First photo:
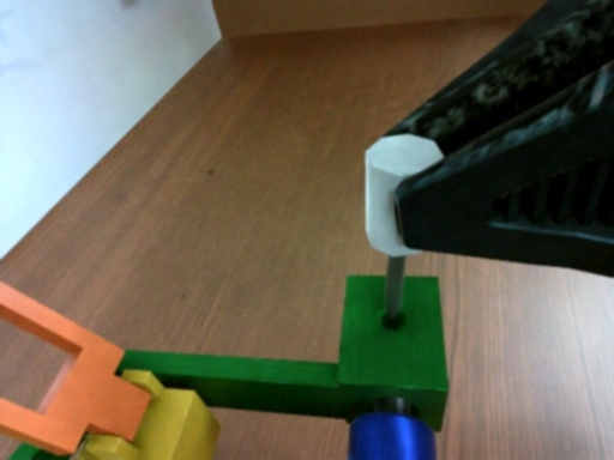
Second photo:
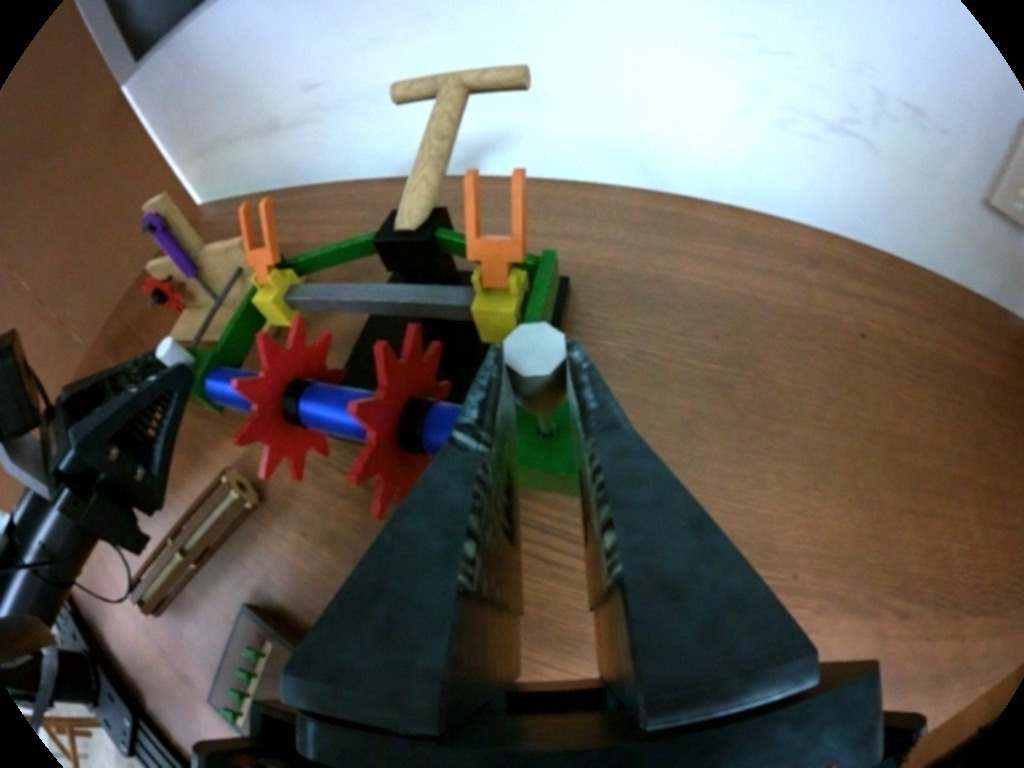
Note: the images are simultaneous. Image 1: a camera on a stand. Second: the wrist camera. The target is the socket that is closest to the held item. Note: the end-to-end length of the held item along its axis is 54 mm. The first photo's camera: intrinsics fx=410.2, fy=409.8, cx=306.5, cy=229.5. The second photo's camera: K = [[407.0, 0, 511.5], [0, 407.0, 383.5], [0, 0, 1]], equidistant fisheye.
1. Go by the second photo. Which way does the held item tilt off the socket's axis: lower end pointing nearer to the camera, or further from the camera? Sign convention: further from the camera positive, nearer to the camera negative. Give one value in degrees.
4
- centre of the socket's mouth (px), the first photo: [391, 318]
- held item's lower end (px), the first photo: [392, 315]
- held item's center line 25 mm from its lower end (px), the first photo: [396, 255]
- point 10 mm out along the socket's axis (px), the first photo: [390, 297]
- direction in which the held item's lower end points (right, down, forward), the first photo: [0.10, 0.73, 0.68]
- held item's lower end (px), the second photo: [547, 431]
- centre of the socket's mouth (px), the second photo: [547, 432]
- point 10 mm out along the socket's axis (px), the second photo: [545, 420]
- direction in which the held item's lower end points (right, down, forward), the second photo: [0.13, 0.45, 0.88]
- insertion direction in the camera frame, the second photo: [0.15, 0.50, 0.85]
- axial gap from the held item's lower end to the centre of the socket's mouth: 1.2 mm
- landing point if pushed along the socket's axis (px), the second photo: [547, 433]
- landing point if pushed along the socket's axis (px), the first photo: [392, 318]
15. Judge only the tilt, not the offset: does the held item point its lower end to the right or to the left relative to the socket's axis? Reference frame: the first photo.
left
